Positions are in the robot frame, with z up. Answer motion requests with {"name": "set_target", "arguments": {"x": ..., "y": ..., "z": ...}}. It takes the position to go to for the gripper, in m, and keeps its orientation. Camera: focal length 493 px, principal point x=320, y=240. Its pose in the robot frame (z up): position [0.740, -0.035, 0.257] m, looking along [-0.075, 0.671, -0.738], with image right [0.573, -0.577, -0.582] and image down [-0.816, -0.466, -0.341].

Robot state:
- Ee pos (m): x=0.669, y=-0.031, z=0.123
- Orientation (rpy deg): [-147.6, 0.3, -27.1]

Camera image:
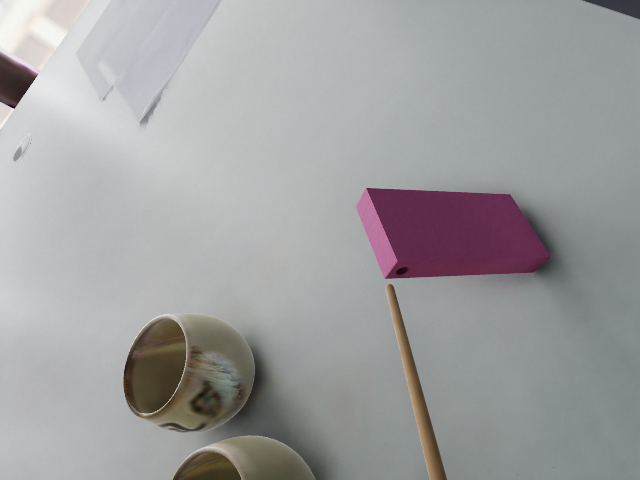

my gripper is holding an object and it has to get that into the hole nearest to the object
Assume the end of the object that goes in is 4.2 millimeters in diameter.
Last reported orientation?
[-147.6, 0.3, -27.1]
